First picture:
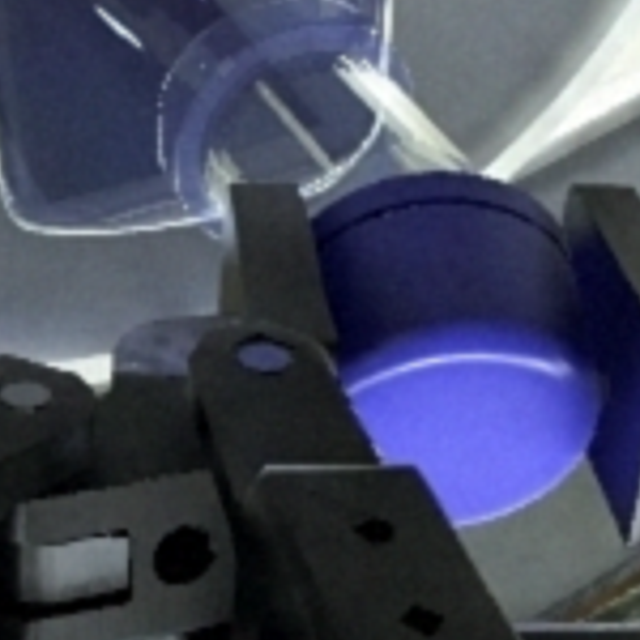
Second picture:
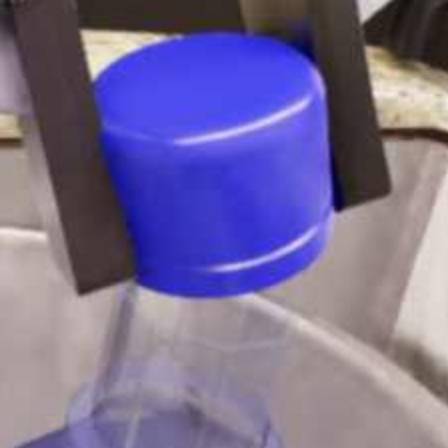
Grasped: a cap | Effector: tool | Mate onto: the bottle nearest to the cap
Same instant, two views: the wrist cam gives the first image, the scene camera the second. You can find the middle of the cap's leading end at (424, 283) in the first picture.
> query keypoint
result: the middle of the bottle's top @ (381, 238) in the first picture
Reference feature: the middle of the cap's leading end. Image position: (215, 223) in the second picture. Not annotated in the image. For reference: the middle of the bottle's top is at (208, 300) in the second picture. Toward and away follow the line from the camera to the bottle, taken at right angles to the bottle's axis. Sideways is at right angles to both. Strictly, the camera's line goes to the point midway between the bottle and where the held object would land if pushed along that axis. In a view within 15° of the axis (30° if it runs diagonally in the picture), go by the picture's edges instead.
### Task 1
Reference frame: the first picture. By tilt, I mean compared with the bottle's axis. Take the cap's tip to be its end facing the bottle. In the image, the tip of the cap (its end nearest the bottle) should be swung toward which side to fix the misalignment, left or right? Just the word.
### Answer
left
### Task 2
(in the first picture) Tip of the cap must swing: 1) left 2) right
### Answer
1
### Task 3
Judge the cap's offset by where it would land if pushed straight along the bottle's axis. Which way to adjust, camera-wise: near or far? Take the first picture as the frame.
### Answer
Far.
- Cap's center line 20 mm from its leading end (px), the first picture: (447, 426)
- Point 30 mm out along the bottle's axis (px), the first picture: (522, 409)
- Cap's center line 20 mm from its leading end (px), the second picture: (200, 93)
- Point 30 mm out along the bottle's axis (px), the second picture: (259, 94)
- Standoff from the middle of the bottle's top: 1.08 cm
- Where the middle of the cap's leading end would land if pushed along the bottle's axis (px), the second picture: (198, 293)
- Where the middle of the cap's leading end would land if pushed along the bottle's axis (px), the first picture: (377, 226)
